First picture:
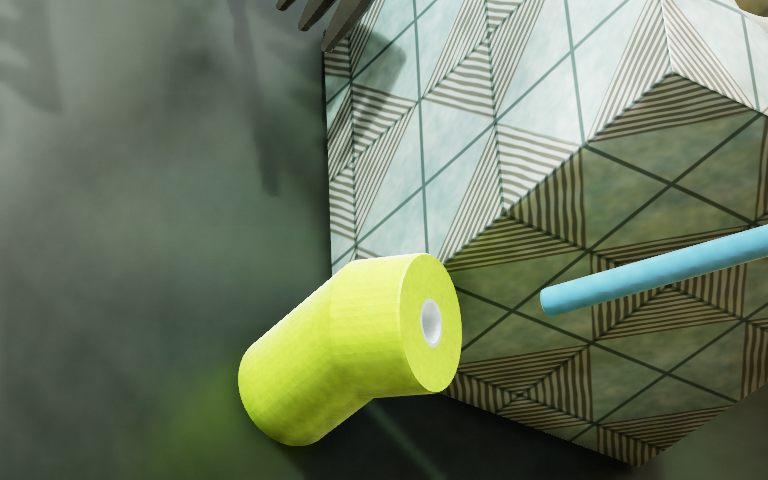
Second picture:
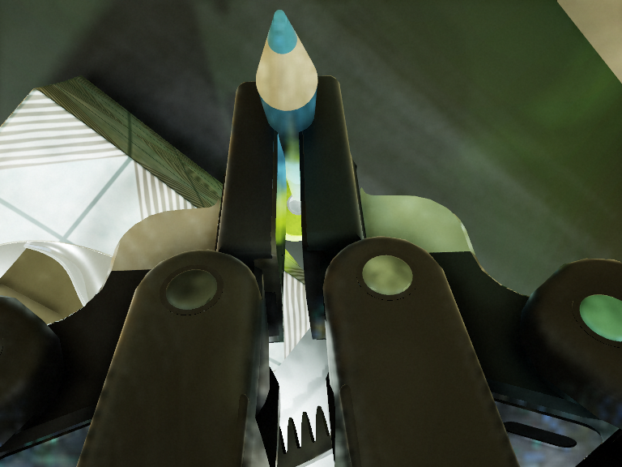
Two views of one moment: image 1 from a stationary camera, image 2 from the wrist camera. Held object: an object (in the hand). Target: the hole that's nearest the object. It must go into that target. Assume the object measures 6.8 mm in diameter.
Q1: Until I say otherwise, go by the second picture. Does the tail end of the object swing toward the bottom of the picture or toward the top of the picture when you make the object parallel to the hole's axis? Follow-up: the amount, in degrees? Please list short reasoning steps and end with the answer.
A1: Leading end at (299,194)
50 mm back along its center line: (298,182)
If it were straight, that would be at (315,159)
The difference has a component of 22.7 px toward the bottom of the picture
At about 2.83 px/mm, that's 22.7 / 2.83 = 8.0 mm
Its tail end leans asin(8.0 / 50) = 9° that way, so its leading end points toward the top of the picture
Final answer: 9° up
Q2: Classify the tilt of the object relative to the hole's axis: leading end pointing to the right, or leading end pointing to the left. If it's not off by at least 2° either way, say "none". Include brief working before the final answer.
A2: Leading end at (299,194)
50 mm back along its center line: (298,182)
If it were straight, that would be at (315,159)
The difference has a component of 16.7 px to the left
At about 2.9 px/mm, that's 16.7 / 2.9 = 5.8 mm
Its tail end leans asin(5.8 / 50) = 7° that way, so its leading end points to the right
Final answer: right
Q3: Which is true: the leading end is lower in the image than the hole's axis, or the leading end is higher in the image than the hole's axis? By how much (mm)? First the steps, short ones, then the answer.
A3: Leading end at (299,194), hole at (298,203)
Gap along the axis ≈ 28.1 mm
Pushed straight in, it lands at (293,207)
Its miss has a component of 3.3 px toward the bottom of the picture
Scale that way ≈ 1.93 px/mm
Offset = 3.3 / 1.93 = 1.7 mm
Final answer: 1.7 mm lower
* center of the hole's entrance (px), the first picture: (431,322)
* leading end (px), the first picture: (543,303)
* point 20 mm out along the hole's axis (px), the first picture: (508,315)
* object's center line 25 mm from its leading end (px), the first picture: (646,274)
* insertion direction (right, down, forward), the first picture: [-0.88, 0.10, 0.46]
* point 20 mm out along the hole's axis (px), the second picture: (302,194)
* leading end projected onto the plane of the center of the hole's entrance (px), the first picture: (434,314)
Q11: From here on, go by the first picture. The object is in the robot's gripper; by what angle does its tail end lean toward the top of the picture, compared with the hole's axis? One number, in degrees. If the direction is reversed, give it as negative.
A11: +10
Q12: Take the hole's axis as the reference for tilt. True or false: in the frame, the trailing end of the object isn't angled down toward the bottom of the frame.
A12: True
